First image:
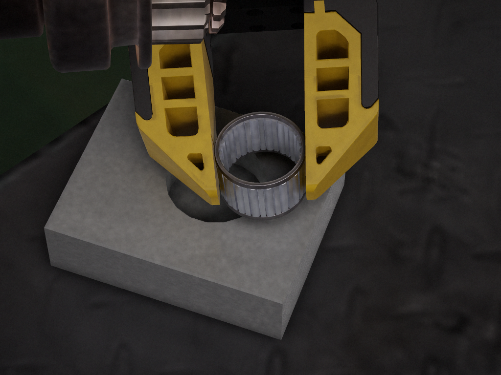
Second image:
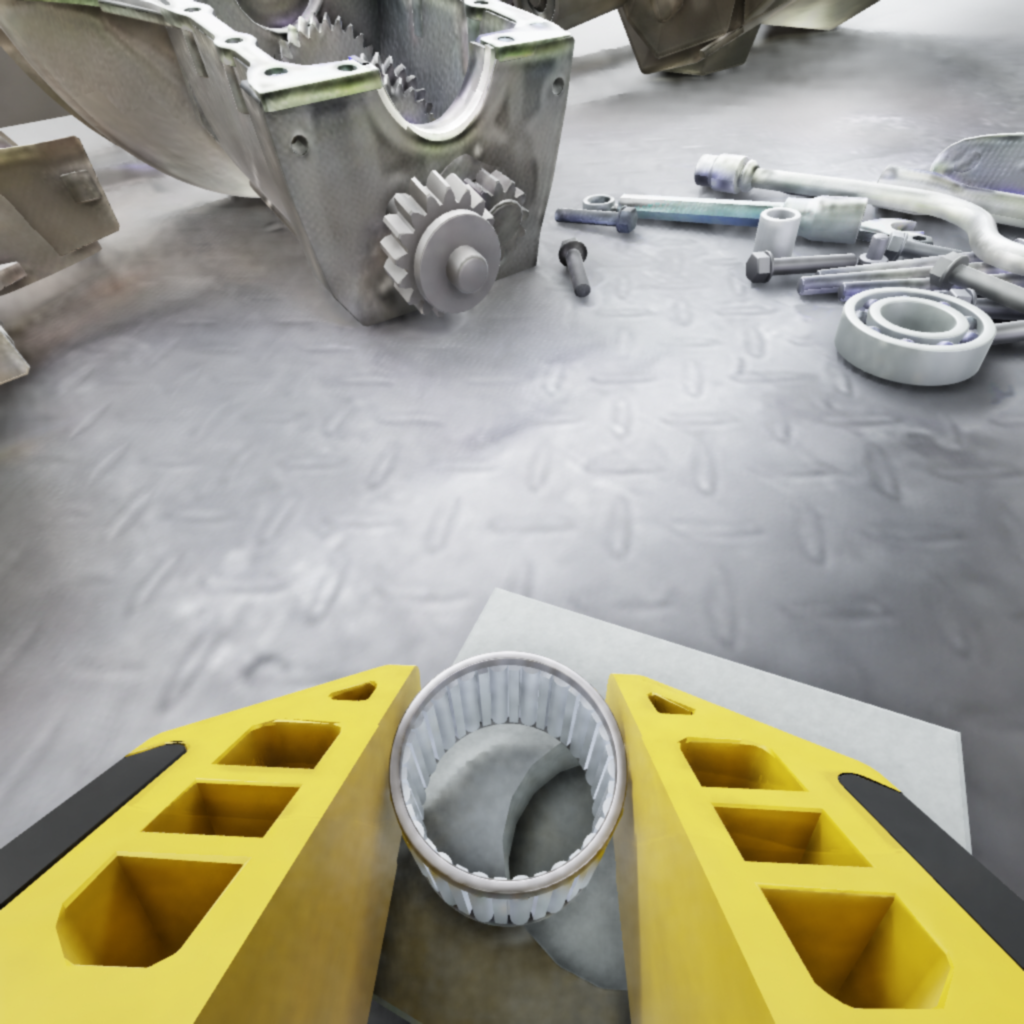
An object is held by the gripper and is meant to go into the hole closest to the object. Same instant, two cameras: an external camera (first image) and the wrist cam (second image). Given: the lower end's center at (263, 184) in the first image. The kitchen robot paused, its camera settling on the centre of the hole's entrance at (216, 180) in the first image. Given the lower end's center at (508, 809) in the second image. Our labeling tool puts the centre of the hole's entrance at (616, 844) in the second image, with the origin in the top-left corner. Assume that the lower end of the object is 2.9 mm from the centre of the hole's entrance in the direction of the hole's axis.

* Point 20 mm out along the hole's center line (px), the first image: (215, 148)
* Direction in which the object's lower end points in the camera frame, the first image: [0.07, 0.56, 0.83]
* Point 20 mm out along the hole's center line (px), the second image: (624, 800)
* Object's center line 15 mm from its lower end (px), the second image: (508, 775)
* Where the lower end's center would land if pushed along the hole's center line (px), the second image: (509, 815)
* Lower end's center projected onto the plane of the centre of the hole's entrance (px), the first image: (263, 188)
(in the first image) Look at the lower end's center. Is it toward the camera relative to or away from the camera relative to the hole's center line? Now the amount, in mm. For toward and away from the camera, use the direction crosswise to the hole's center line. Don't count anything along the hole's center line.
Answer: 4 mm toward
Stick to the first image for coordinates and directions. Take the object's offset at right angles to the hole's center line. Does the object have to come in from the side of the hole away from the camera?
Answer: No
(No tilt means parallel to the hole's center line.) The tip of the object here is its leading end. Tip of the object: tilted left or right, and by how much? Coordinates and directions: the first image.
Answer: Right by 4°
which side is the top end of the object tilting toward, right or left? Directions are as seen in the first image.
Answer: left
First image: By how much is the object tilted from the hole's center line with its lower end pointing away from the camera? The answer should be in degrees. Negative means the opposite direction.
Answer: 0
